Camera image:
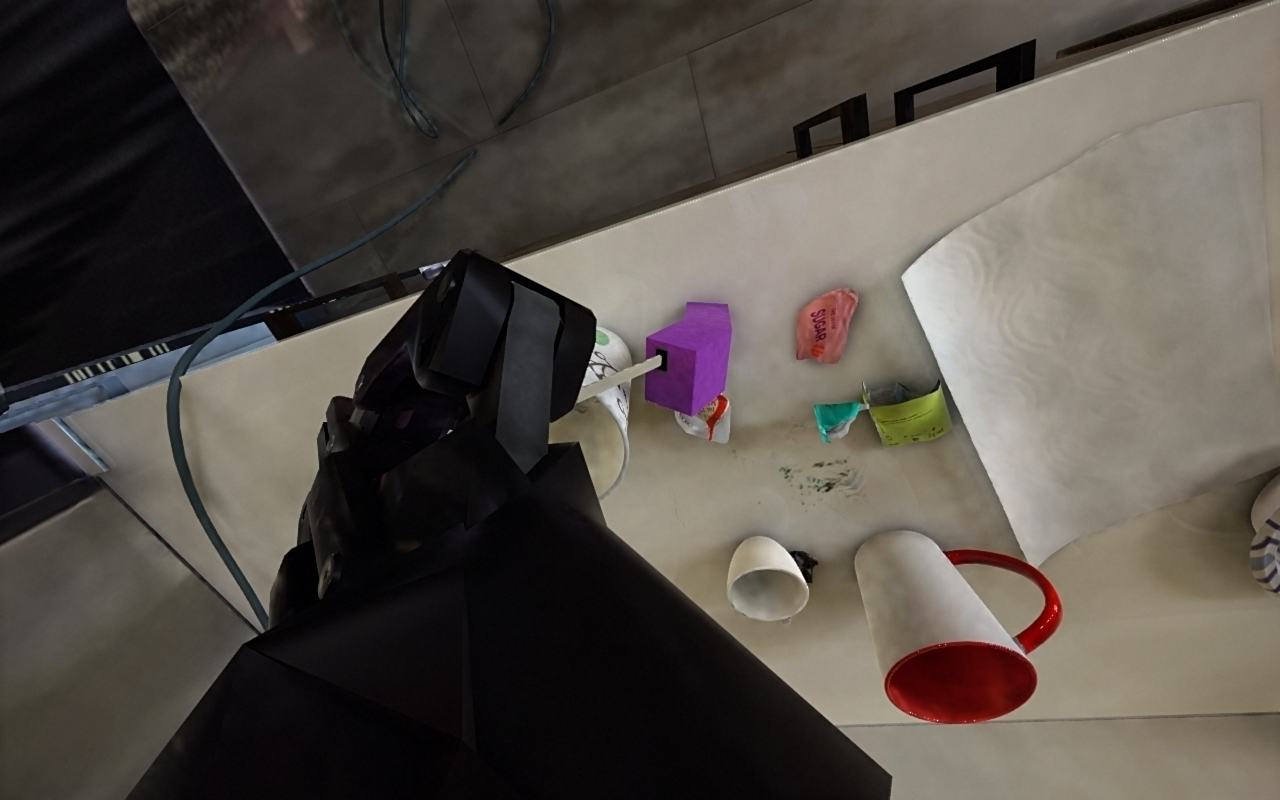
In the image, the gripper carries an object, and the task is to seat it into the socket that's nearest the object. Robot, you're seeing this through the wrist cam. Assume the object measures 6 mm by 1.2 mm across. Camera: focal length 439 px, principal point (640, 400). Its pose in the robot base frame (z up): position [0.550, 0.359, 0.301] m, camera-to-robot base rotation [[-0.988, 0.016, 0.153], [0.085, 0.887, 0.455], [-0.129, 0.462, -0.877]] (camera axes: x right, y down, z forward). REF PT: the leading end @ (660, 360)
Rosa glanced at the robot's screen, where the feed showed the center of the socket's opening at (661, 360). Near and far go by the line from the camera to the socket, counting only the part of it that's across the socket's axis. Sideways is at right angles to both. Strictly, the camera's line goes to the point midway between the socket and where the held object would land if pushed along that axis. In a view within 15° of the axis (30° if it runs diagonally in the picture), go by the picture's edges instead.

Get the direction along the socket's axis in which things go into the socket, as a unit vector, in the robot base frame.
[-0.48, 0.03, -0.88]
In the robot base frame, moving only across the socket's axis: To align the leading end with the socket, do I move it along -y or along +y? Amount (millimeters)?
2.7 mm +y
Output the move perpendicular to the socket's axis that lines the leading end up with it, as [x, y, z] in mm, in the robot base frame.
[3.2, 2.7, -1.7]
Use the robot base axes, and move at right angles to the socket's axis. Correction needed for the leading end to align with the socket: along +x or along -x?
+x
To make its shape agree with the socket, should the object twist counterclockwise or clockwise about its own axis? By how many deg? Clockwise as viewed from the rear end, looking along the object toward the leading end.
Unclear from this view: somewhere between 25 degrees clockwise and 3 degrees counterclockwise. I'd look again from closer, or from another side.
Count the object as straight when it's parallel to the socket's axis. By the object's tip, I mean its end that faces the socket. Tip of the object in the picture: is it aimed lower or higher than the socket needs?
lower
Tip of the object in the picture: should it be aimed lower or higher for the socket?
higher
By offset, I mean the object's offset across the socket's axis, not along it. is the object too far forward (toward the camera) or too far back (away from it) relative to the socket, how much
too far forward, 4.5 mm
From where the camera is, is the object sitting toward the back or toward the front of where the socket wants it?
front
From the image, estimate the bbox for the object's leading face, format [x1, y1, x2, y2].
[659, 354, 662, 365]
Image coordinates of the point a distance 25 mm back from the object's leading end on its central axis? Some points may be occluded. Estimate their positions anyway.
(631, 372)
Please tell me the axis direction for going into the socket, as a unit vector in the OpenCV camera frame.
[0.59, -0.38, 0.71]
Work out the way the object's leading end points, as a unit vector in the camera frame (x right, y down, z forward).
[0.60, -0.31, 0.73]
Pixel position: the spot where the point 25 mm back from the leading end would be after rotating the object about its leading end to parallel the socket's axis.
(632, 376)
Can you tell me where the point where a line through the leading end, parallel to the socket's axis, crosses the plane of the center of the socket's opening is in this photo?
(666, 356)
